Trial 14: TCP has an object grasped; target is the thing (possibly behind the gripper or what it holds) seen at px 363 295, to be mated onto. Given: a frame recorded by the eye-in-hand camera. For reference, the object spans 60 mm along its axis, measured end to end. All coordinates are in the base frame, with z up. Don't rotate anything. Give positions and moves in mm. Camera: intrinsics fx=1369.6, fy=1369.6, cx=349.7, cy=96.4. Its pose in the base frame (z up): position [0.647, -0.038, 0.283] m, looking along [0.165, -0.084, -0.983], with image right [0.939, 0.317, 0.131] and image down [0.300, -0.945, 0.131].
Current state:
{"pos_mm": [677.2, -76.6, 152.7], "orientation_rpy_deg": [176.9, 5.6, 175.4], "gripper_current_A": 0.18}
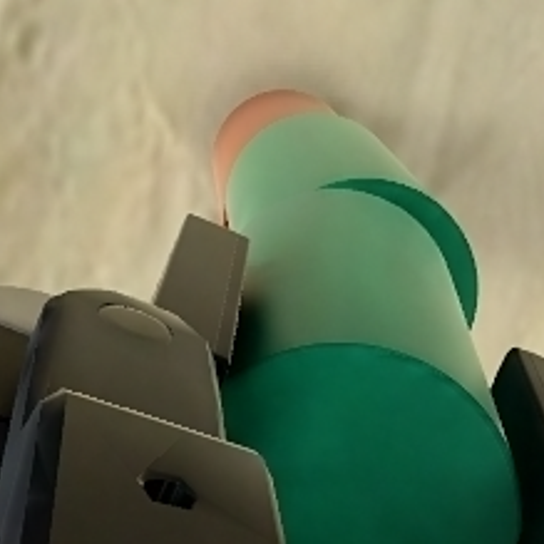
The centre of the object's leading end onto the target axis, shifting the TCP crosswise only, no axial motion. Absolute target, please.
[680.8, -74.8, 152.7]
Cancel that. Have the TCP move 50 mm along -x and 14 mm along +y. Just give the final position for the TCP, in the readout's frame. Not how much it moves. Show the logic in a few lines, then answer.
Now at [677.2, -76.6, 152.7]
Move by [-50.0, 14.0, 0.0]
x: 677.2 - 50.0 = 627.2
y: -76.6 + 14.0 = -62.6
z: 152.7 + 0.0 = 152.7
Answer: [627.2, -62.6, 152.7]
